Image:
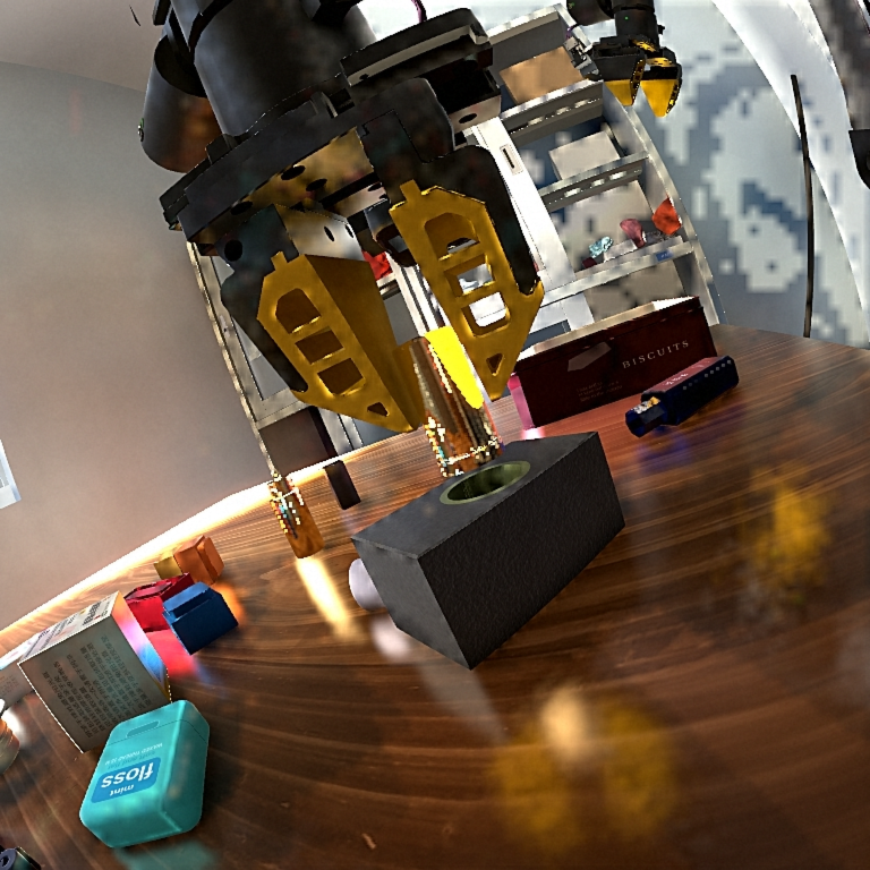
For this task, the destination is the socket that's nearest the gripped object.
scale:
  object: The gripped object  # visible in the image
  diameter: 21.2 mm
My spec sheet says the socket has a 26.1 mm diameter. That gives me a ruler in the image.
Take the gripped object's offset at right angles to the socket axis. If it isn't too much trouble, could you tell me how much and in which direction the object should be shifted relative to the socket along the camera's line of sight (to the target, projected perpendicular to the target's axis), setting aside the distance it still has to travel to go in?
3.4 mm away from the camera
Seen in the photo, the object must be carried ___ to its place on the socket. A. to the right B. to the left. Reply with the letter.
A
